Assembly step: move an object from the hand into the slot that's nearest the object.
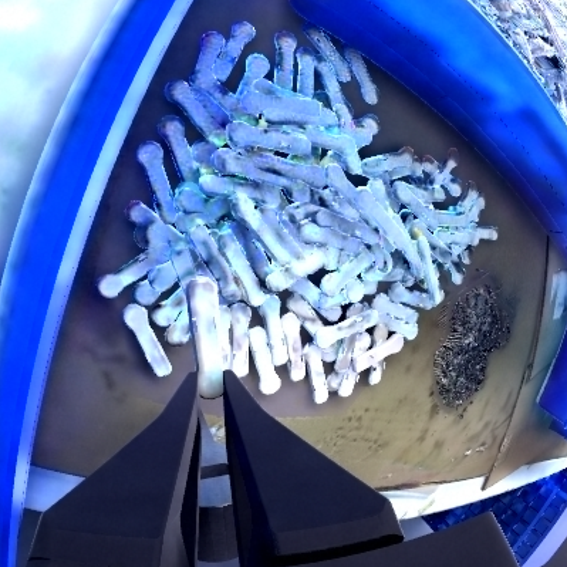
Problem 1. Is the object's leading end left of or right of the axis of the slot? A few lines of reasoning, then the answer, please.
Leading end at [212, 398], slot at [208, 471]
Gap along the axis ≈ 32.1 mm
Pushed straight in, it lands at [219, 469]
Its miss has a component of 11.0 px right
Scale that way ≈ 2.66 px/mm
Offset = 11.0 / 2.66 = 4.1 mm
=> right
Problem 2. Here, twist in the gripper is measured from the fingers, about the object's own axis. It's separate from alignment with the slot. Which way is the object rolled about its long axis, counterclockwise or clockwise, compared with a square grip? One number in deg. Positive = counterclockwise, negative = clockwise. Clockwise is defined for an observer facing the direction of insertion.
8
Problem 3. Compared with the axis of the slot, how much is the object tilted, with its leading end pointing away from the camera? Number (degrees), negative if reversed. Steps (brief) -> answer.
If it were straight, the object would be seen about 60° from end-on
It's seen about 61° from end-on
Its tail end leans 61 - 60 = 1° away from the camera, so its leading end points towards the camera
=> -1
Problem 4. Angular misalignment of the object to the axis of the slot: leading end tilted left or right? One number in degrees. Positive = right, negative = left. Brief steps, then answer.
Leading end at [212, 398]
30 mm back along its center line: [203, 313]
If it were straight, that would be at [204, 313]
The difference has a component of 0.7 px left
At about 3.24 px/mm, that's 0.7 / 3.24 = 0.2 mm
Its tail end leans asin(0.2 / 30) = 0° that way
=> 0
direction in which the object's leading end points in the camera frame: [0.10, 0.98, 0.20]
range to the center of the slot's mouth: 13.9 cm
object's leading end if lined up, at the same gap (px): [200, 400]
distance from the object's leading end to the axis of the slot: 4.1 mm
